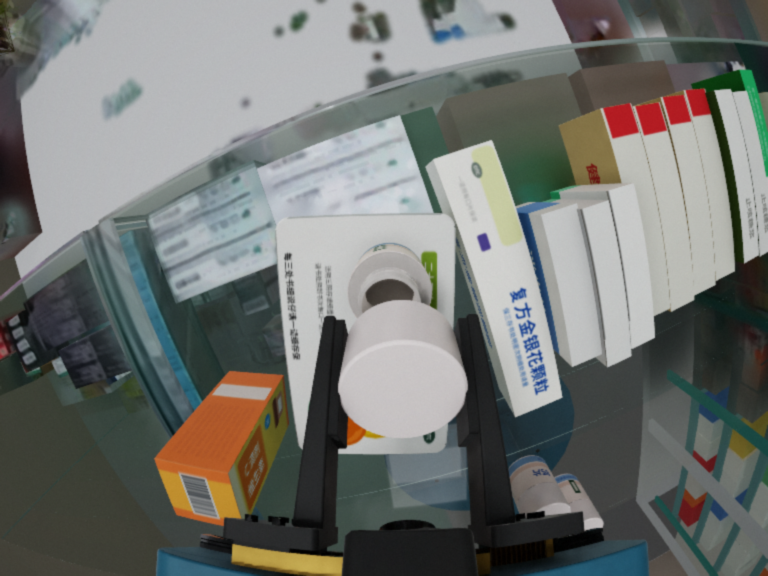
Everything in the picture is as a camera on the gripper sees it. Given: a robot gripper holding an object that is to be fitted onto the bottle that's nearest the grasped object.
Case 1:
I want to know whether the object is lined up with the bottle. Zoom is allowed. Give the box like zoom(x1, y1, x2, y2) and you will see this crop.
zoom(270, 240, 450, 420)
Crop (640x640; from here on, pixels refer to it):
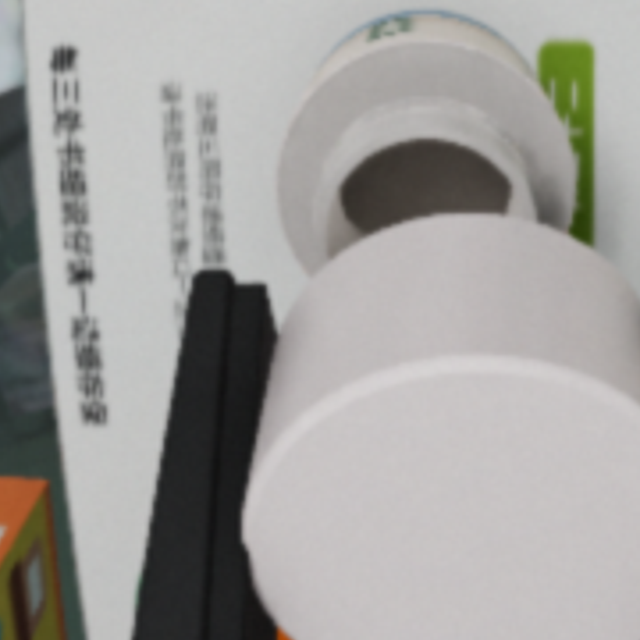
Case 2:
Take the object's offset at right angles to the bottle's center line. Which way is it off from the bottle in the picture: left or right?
Right
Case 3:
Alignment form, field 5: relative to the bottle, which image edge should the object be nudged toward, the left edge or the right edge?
Left edge
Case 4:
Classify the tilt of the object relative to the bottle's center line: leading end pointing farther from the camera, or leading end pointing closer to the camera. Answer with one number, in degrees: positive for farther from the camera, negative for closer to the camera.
-11
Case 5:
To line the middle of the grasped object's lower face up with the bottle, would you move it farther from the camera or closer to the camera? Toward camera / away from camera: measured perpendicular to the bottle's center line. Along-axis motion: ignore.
closer
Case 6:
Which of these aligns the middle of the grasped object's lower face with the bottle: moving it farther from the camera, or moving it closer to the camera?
closer
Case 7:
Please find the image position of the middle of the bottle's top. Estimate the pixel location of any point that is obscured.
(426, 237)
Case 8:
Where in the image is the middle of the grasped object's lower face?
(467, 386)
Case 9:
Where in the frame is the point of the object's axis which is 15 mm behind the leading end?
(470, 475)
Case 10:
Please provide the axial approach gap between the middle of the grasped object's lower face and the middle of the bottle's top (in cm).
2.1
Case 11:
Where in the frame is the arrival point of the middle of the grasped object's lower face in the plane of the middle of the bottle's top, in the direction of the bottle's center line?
(461, 319)
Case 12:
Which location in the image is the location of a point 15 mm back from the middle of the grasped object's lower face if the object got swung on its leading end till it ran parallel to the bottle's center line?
(472, 448)
